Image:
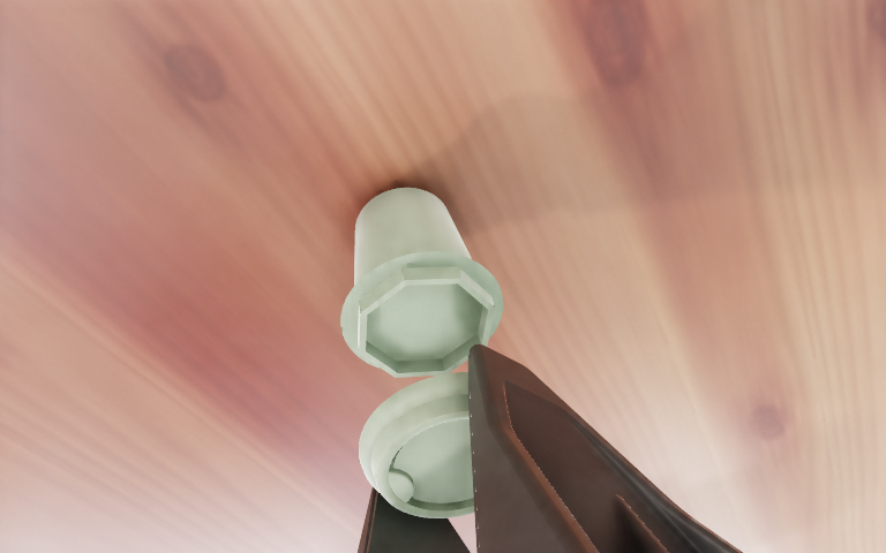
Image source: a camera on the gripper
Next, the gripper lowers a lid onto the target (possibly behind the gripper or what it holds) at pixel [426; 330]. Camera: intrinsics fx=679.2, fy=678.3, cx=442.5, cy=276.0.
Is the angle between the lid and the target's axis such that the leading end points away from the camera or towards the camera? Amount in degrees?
Away, 4°
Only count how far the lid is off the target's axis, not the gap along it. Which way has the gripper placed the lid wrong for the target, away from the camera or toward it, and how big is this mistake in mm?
Away from the camera, 8.6 mm.
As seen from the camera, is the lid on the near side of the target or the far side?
far
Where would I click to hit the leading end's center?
(450, 439)
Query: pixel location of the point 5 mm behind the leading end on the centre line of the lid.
(455, 459)
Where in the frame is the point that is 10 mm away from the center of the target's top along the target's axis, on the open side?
(434, 365)
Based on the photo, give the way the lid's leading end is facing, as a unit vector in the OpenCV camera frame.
[-0.17, -0.58, 0.80]
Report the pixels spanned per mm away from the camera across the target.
3.3
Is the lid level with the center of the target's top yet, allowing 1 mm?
No
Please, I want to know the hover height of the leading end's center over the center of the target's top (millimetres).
22.1 mm
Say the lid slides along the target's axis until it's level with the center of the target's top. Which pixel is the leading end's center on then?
(432, 357)
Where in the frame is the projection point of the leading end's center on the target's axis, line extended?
(444, 412)
